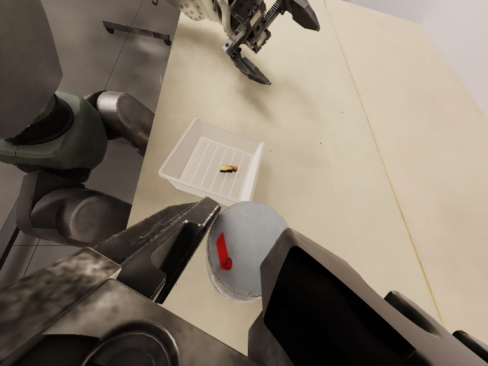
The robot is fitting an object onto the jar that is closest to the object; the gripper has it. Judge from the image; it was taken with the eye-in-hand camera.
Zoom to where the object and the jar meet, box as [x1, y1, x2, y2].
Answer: [150, 166, 350, 366]
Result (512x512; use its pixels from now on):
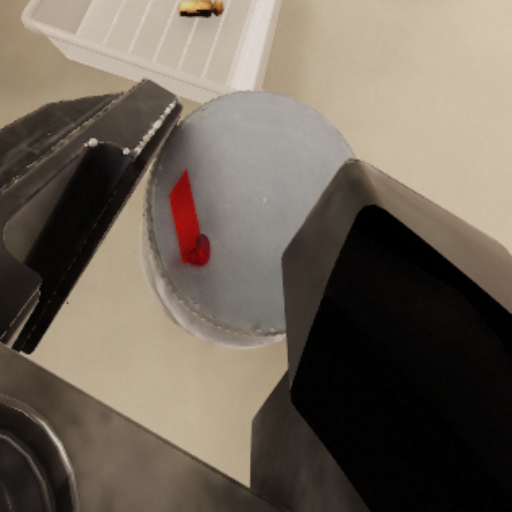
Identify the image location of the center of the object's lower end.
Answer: (254, 202)
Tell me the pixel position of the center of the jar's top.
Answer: (250, 239)
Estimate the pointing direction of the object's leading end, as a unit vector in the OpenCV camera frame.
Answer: [-0.24, 0.38, 0.89]
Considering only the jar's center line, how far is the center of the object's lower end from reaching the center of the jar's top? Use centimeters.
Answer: Hard to tell from nearly end-on: probably 0.20 to 1.40 cm. A look from the side would settle it.
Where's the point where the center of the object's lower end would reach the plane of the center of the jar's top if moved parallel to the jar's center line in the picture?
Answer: (250, 203)
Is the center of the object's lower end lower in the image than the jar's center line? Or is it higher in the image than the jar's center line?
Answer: higher
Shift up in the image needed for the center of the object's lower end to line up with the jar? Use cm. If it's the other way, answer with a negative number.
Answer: -0.79
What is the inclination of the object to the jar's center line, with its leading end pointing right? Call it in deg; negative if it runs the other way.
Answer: -3
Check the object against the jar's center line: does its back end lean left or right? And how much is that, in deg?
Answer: right, 3°
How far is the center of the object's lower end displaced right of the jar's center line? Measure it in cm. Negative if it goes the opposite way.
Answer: 0.01
